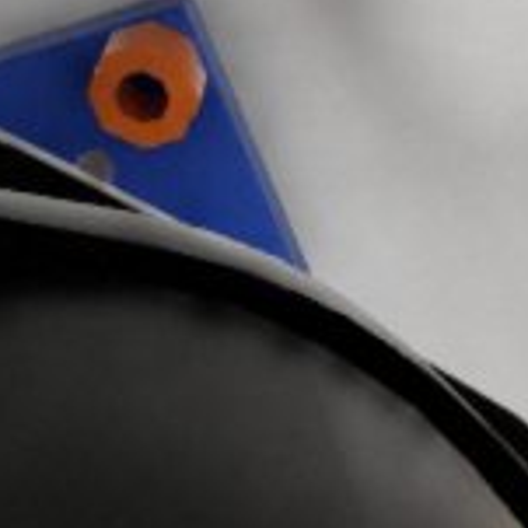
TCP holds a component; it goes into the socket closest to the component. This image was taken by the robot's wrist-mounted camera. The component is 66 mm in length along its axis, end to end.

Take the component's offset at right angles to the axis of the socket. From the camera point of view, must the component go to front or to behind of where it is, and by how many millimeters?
To front, 9.0 mm

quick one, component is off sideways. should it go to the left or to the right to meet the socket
to the right

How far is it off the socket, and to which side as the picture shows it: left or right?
3.6 mm to the left

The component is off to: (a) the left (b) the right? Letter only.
a
